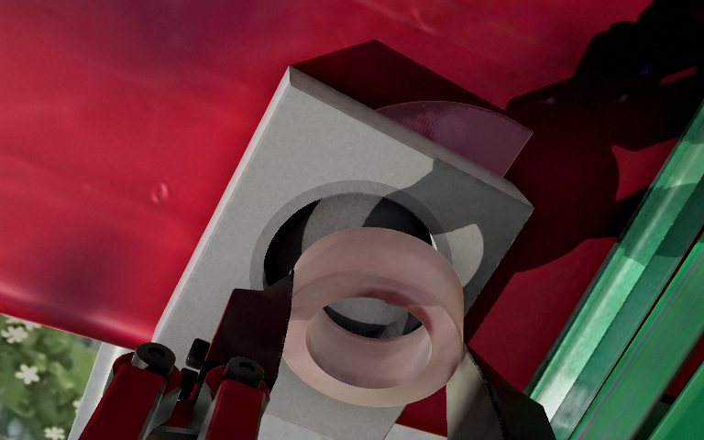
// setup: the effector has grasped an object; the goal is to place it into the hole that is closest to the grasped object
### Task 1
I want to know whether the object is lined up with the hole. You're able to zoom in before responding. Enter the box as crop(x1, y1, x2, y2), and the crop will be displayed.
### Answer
crop(130, 90, 480, 440)
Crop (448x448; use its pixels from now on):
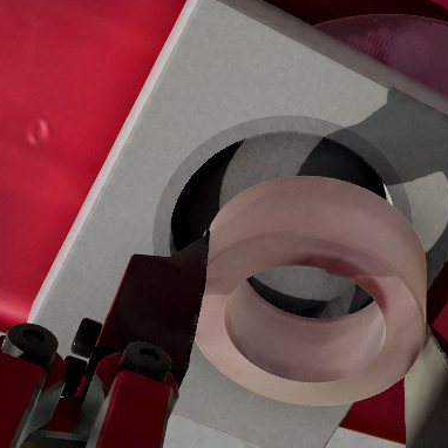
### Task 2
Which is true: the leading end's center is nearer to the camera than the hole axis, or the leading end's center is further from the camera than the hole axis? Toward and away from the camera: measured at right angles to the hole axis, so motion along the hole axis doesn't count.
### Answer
Further
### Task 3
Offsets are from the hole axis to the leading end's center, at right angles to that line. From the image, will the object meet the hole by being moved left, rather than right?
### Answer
Yes
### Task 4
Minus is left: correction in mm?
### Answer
-5 mm
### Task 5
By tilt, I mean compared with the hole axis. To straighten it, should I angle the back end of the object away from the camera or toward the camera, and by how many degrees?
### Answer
Toward the camera, 12 degrees
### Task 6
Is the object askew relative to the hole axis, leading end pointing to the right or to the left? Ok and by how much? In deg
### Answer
Right, 15°
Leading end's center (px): (314, 264)
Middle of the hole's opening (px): (284, 239)
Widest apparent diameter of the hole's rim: 228 px
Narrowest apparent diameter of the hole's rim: 204 px
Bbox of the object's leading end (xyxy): [205, 173, 426, 343]
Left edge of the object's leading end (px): (207, 269)
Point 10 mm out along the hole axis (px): (288, 262)
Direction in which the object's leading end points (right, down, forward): [0.13, -0.58, 0.81]
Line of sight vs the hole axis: 26°
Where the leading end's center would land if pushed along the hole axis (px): (307, 238)
